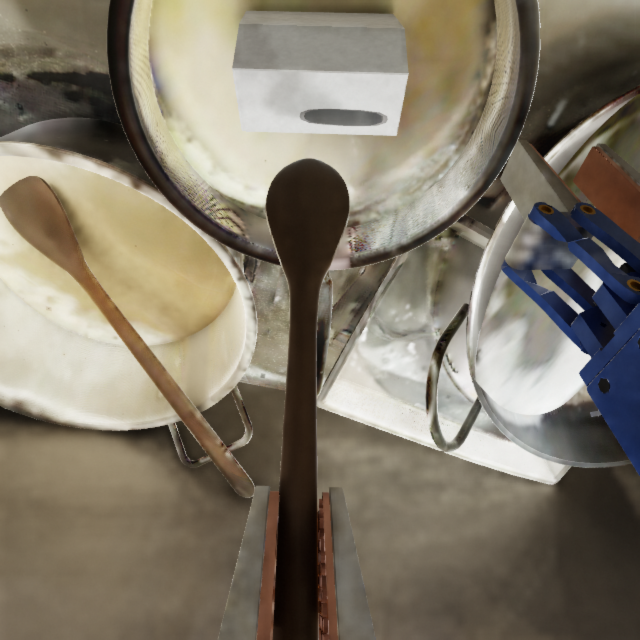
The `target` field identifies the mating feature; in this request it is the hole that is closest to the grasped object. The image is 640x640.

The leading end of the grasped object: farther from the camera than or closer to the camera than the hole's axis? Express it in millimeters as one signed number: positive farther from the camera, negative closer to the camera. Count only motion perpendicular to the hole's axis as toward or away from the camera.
+3
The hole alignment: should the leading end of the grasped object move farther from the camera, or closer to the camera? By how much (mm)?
closer, 3 mm
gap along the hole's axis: 27 mm
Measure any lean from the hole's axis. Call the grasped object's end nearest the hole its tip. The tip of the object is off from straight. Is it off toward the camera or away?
away
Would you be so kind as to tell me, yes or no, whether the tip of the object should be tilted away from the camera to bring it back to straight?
No
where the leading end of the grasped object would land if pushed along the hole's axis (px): [311, 121]
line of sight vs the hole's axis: 40.6°
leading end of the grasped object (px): [309, 161]
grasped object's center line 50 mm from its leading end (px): [307, 239]
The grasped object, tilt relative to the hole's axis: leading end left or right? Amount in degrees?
left, 1.0°
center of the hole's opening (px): [343, 117]
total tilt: 5.0°
